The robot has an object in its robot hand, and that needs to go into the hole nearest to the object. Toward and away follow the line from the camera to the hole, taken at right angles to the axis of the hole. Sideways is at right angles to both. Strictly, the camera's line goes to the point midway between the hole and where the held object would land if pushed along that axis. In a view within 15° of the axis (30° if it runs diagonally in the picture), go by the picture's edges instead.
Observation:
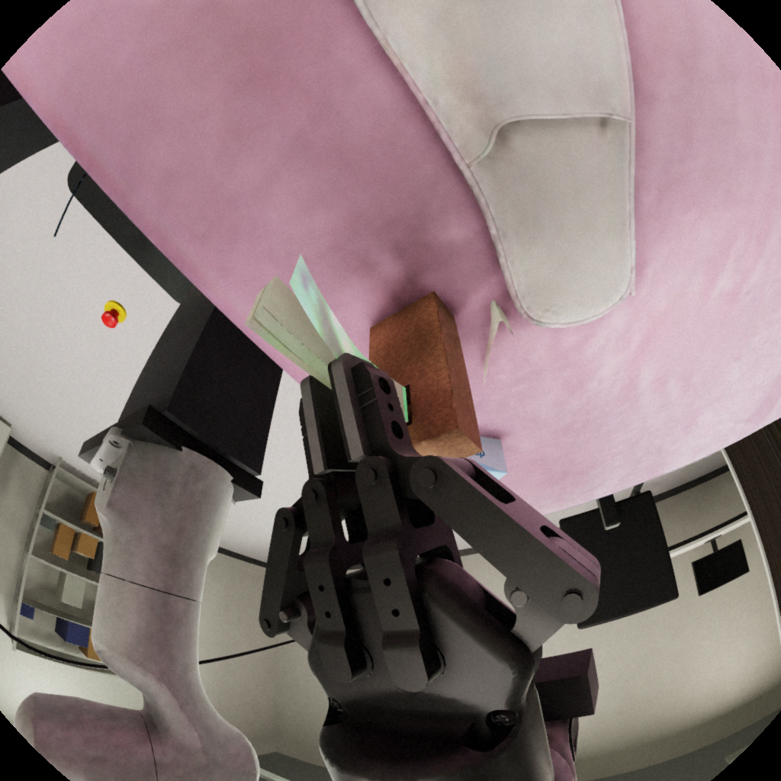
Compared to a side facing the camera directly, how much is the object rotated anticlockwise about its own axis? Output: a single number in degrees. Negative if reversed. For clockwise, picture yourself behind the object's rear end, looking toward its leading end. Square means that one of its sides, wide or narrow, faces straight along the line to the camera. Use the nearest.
-36
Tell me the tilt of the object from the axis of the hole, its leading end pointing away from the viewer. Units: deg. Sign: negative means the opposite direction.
-1
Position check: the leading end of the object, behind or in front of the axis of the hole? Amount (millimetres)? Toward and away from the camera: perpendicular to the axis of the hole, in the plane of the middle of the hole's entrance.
2.8 mm in front
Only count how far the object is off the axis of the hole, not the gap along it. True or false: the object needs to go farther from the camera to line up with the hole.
True
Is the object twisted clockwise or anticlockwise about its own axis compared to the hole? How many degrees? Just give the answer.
2° anticlockwise
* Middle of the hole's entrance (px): (398, 408)
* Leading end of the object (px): (398, 408)
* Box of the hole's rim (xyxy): [386, 384, 412, 433]
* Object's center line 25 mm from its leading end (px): (361, 378)
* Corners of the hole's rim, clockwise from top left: (386, 395), (409, 384), (412, 423), (387, 433)
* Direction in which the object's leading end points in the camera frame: [0.60, 0.51, 0.62]
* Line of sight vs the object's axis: 49°
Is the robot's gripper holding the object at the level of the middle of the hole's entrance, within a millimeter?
No
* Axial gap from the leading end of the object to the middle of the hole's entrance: 2.8 mm
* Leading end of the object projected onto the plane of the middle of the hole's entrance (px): (401, 411)
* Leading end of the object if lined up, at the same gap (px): (395, 405)
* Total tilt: 1°
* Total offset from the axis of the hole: 2.8 mm
